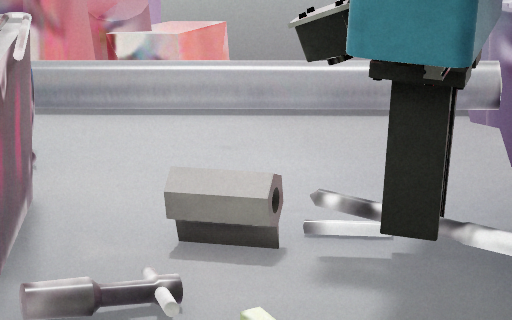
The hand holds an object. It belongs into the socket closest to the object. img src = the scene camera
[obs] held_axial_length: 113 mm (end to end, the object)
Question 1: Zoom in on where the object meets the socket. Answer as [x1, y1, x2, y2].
[250, 120, 380, 250]
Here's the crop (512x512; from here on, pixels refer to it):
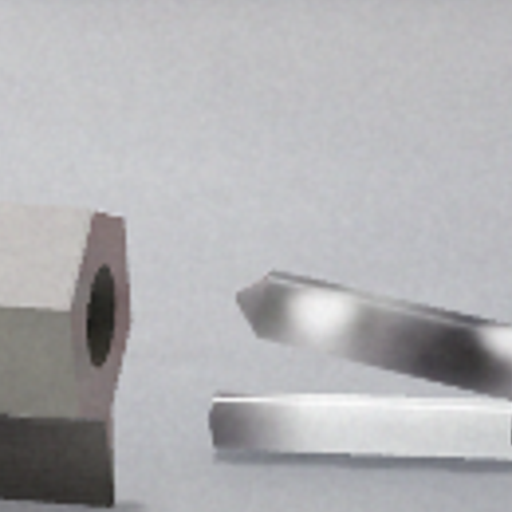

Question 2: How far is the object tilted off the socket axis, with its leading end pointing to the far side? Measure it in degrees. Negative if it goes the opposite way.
-6

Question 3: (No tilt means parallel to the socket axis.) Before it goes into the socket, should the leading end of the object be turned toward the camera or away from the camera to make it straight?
away

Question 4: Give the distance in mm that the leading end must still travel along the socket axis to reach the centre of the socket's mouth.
14.4 mm

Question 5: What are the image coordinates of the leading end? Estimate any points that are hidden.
(236, 296)

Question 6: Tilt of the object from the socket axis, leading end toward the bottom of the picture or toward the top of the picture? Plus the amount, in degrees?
Up, 10 degrees

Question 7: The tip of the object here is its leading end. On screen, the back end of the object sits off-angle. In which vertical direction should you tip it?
Up

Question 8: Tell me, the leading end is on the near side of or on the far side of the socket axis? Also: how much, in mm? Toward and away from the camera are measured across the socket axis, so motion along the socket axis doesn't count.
Far side, 1.7 mm

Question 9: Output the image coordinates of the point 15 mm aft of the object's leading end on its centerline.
(370, 328)

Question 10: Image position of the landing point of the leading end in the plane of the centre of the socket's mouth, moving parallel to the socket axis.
(107, 287)

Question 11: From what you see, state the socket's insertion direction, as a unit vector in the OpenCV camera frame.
[-0.96, -0.06, 0.28]

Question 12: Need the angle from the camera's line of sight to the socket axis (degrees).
75 degrees

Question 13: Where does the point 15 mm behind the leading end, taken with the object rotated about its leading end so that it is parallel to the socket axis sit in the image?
(371, 305)

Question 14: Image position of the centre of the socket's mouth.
(101, 316)
